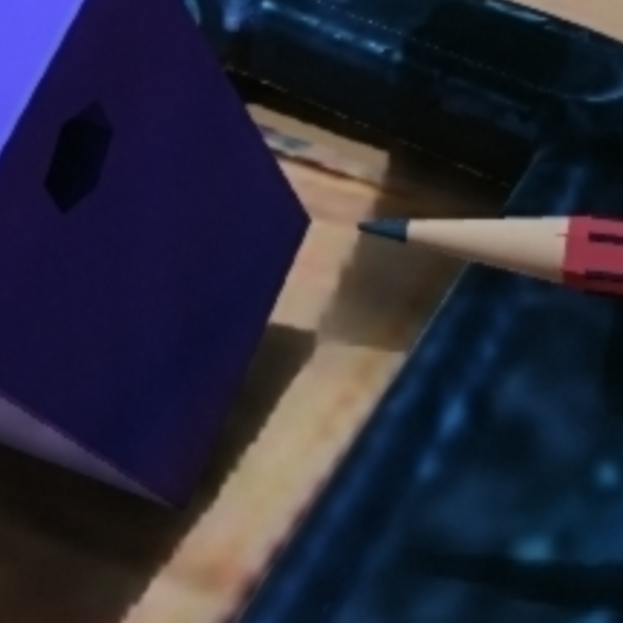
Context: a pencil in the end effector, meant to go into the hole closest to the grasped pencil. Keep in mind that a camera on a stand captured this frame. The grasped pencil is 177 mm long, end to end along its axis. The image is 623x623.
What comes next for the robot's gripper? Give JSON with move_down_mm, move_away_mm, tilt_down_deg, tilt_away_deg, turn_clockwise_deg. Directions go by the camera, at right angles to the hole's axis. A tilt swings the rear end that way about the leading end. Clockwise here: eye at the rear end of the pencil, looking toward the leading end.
{"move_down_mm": 1.5, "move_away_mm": -3.4, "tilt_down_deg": 10, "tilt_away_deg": -6, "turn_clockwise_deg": 0}
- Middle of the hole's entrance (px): (80, 156)
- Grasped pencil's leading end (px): (357, 226)
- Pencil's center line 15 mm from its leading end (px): (513, 244)
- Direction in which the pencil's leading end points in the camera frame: [-0.99, -0.10, 0.12]

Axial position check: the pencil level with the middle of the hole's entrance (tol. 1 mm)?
No
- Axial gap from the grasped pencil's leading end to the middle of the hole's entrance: 27.9 mm
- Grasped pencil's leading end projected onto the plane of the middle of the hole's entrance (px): (101, 146)
